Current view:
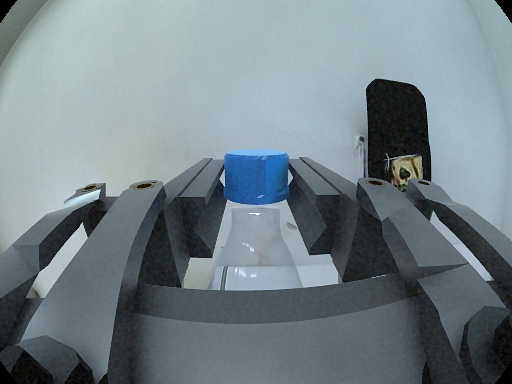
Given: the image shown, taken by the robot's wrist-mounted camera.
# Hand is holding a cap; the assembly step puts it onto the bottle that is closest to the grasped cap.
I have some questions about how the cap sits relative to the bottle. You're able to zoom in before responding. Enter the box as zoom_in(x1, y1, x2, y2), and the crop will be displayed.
zoom_in(210, 140, 310, 240)
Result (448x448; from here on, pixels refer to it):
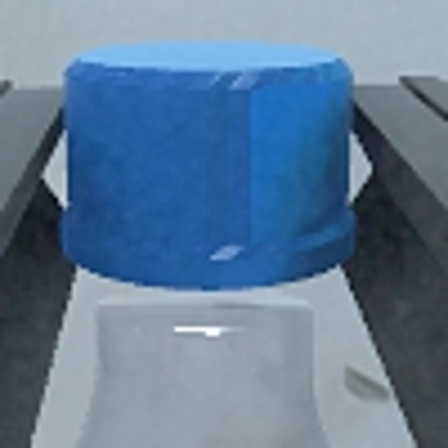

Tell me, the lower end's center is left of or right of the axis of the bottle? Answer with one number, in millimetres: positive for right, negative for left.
0.5

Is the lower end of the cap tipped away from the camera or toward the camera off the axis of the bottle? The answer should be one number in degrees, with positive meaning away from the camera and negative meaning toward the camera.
10

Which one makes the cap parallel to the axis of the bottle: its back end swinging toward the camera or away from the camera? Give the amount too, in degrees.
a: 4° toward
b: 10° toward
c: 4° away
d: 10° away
d

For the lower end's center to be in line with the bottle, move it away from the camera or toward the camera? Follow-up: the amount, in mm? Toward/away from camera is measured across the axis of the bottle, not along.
Can't tell exactly from this view: somewhere between 3.0 mm toward and 8.0 mm away. A closer look or another angle would help.
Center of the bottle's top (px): (203, 306)
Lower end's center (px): (208, 239)
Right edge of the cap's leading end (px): (353, 239)
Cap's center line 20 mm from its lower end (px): (208, 61)
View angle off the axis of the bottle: 78°
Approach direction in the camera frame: [0.00, 0.99, 0.13]
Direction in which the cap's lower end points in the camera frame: [0.00, 0.95, 0.30]
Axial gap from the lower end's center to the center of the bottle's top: 8.6 mm
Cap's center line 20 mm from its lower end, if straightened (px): (208, 60)
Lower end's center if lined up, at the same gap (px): (203, 233)
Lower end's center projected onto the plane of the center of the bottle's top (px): (208, 315)
